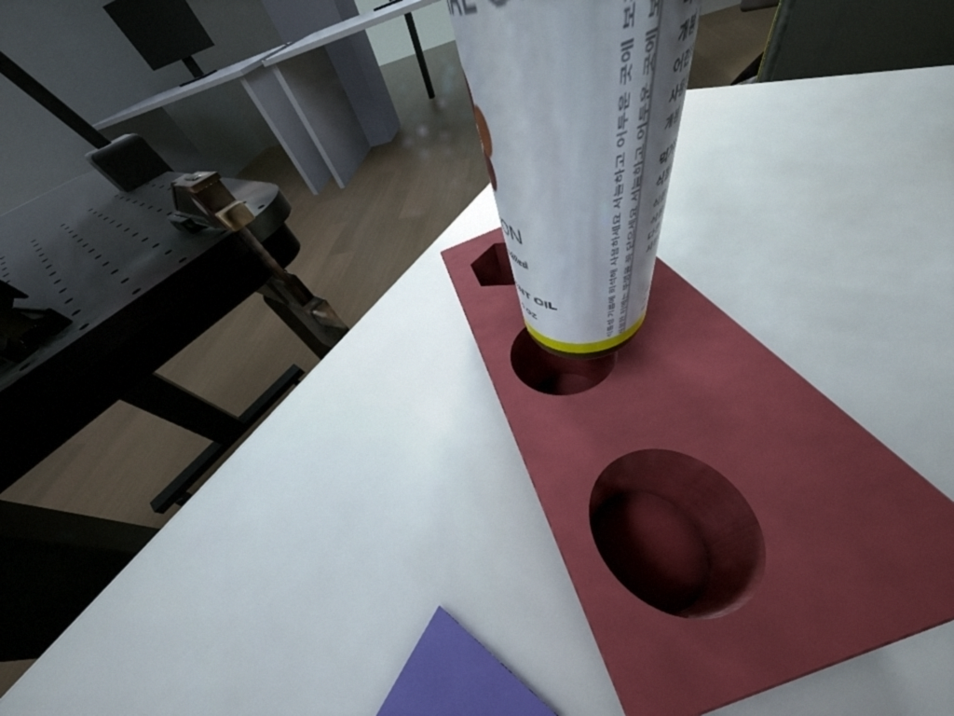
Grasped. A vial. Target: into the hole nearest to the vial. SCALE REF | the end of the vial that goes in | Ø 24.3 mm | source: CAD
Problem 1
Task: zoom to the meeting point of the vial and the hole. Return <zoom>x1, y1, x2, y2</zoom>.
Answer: <zoom>270, 0, 770, 500</zoom>
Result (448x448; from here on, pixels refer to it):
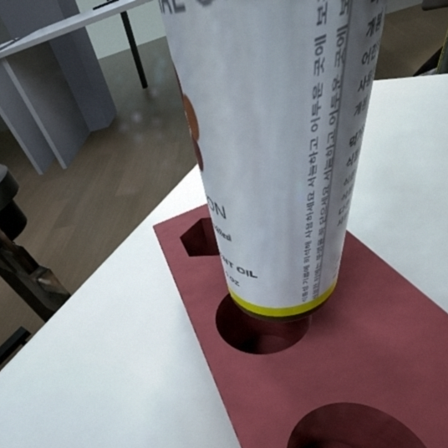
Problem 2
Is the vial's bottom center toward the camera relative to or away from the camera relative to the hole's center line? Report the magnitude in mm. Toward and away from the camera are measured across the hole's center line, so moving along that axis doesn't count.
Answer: 1 mm toward
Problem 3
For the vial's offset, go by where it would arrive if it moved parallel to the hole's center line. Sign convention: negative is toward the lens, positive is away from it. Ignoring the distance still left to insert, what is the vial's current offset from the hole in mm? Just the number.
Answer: -1
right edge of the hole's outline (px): (311, 311)
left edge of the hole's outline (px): (215, 316)
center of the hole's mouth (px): (261, 314)
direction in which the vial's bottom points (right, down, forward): [0.26, 0.58, 0.77]
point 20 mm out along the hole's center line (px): (256, 260)
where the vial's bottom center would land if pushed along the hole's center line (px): (279, 315)
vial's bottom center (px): (279, 285)
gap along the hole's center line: 12 mm
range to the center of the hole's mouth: 8.4 cm
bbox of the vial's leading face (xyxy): [230, 251, 334, 325]
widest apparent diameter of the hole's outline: 96 px
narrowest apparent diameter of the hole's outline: 74 px
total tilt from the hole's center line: 1°
